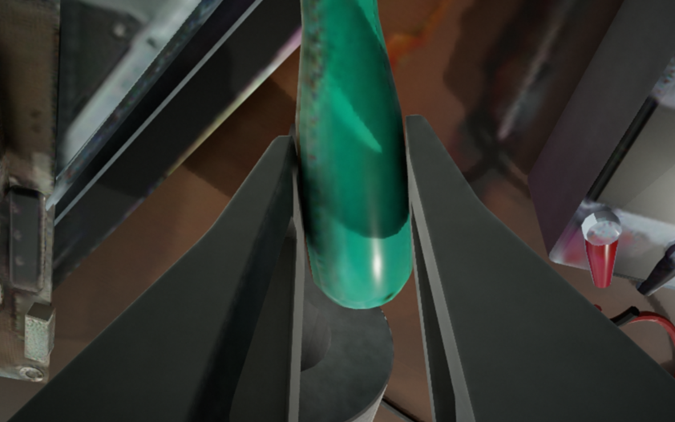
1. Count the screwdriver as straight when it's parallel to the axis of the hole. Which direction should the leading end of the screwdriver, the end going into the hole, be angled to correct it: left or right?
left

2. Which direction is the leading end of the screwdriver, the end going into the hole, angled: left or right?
right

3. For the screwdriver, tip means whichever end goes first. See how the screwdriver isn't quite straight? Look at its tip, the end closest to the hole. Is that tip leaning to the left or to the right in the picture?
Right

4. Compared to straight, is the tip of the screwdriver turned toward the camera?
Yes

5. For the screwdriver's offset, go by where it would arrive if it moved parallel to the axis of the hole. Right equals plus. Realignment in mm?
-15 mm

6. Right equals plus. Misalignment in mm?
15 mm
